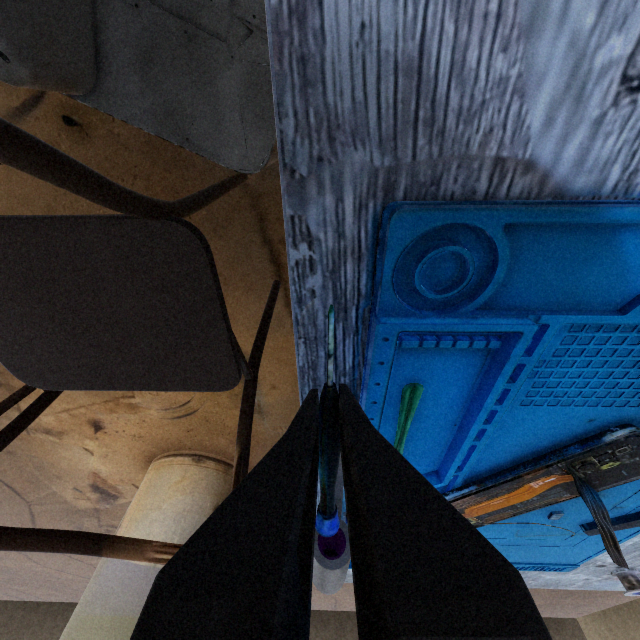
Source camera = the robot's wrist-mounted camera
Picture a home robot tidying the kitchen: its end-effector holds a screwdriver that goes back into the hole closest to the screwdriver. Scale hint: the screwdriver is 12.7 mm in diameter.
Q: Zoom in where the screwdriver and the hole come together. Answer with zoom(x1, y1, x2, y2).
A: zoom(280, 430, 430, 580)
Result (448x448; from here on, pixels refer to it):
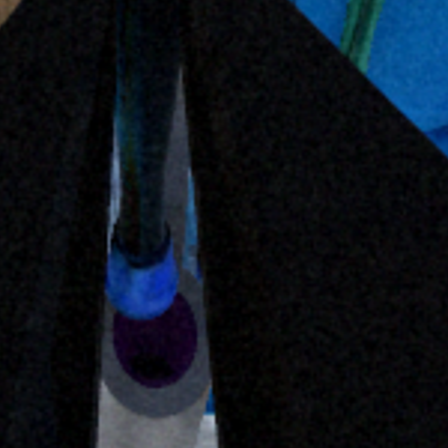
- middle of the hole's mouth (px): (154, 332)
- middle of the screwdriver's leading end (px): (140, 282)
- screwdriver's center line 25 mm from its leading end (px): (142, 179)
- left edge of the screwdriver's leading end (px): (103, 276)
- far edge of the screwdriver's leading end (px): (145, 244)
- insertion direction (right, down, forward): [-0.02, 0.81, 0.58]
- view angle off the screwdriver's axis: 32 deg
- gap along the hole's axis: 24 mm
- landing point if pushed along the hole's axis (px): (136, 329)
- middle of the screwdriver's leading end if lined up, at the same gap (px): (160, 285)
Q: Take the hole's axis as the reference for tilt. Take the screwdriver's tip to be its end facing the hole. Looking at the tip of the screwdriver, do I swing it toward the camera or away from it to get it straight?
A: Away
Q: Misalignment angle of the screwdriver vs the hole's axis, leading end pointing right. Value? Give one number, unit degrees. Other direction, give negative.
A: 3
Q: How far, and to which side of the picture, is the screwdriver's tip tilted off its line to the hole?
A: 3° to the right
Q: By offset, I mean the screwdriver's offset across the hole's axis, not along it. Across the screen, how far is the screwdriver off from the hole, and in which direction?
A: 3 mm to the left
